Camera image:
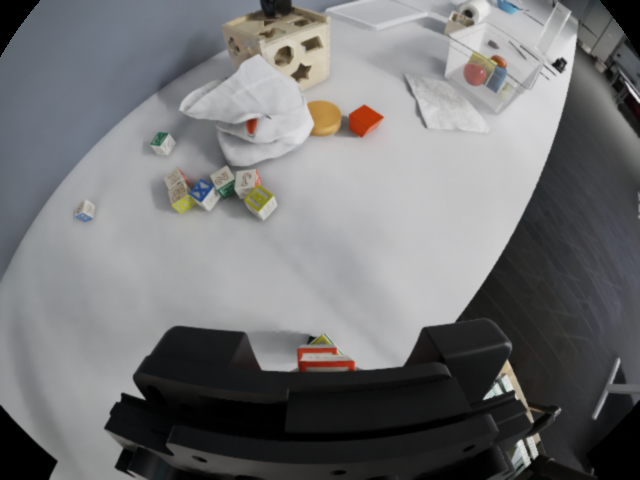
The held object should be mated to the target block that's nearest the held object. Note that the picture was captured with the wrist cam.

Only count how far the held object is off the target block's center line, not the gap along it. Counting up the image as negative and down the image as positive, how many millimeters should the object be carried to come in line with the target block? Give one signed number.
-1.7 mm
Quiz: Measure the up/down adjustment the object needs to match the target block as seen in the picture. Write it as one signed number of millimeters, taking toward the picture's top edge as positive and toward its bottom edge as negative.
+1.7 mm
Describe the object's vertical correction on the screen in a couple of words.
Move it up
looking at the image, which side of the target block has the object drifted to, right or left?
right
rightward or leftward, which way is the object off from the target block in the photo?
rightward
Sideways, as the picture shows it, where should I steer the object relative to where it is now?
Further left
